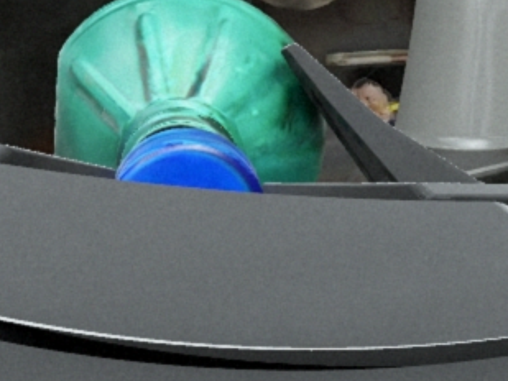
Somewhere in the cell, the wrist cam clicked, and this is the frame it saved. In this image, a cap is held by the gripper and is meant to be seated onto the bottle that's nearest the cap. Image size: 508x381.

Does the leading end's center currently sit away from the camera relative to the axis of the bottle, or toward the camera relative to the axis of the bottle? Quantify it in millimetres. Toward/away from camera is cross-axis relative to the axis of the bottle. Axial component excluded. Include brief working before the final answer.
Leading end at [186, 201], bottle at [181, 179]
Gap along the axis ≈ 3.1 mm
Pushed straight on, it lands at [186, 197]
Its miss has a component of 18.5 px away from the camera
Scale that way ≈ 4.02 px/mm
Offset = 18.5 / 4.02 = 4.6 mm
=> 4.6 mm away
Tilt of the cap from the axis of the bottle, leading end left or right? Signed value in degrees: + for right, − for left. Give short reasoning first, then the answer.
Leading end at [186, 201]
10 mm back along its center line: [187, 210]
If it were straight, that would be at [186, 214]
The difference has a component of 0.3 px right
At about 4.66 px/mm, that's 0.3 / 4.66 = 0.1 mm
Its tail end leans asin(0.1 / 10) = 1° that way, so its leading end points left
=> -1
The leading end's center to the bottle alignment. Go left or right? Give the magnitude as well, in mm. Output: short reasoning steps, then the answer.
Leading end at [186, 201], bottle at [181, 179]
Gap along the axis ≈ 3.1 mm
Pushed straight on, it lands at [186, 197]
Its miss has a component of 4.5 px right
Scale that way ≈ 4.22 px/mm
Offset = 4.5 / 4.22 = 1.1 mm
=> 1.1 mm left
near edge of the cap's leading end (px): [184, 127]
